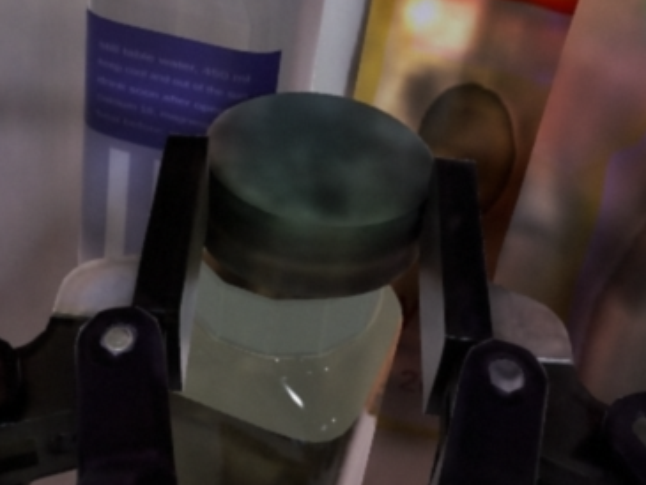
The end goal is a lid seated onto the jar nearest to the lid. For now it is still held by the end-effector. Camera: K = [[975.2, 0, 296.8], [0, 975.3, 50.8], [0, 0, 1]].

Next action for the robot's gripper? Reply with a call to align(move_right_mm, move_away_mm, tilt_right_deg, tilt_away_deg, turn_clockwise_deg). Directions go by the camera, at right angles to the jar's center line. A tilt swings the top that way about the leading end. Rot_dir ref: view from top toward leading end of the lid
align(-3.8, -3.3, -1, 0, 0)

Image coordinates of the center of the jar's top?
[285, 235]

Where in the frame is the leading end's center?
[308, 218]

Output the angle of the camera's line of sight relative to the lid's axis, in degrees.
54

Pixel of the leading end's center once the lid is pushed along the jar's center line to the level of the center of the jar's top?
[307, 227]

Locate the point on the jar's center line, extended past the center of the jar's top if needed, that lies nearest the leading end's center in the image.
[287, 226]
